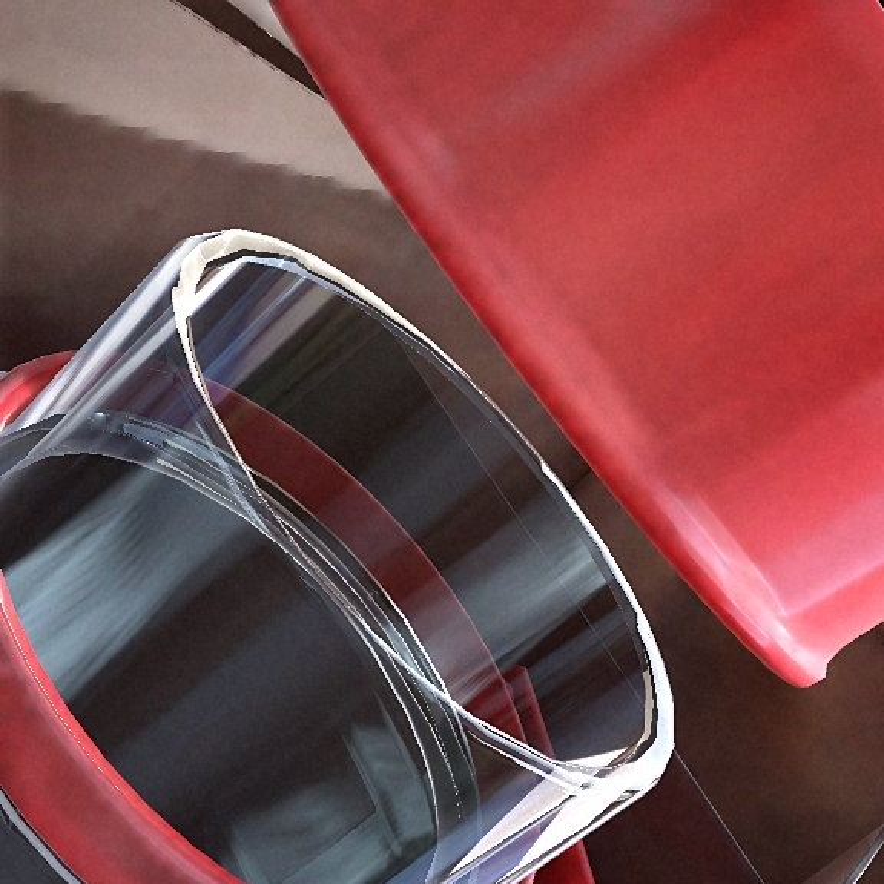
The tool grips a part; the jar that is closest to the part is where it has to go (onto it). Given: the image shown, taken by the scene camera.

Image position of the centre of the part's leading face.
[547, 312]
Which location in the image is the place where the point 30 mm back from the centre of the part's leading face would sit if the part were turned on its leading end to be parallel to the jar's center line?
[736, 141]
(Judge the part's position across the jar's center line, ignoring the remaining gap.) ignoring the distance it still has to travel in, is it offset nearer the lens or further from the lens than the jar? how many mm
nearer the lens, 10 mm
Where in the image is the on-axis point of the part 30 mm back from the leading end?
[748, 160]
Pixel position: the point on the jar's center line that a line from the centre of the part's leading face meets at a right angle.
[601, 356]
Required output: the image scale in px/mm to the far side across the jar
2.3
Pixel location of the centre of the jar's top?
[453, 486]
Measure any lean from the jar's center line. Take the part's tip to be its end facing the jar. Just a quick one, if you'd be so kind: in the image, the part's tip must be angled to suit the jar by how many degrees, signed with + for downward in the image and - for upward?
+5°
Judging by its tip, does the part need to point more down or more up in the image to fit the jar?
down
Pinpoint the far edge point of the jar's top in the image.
[513, 422]
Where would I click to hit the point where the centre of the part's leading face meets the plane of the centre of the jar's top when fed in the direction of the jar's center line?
[392, 453]
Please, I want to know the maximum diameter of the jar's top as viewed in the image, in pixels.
722 px
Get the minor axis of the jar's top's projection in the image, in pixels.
249 px
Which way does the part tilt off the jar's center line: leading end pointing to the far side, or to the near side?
Near side
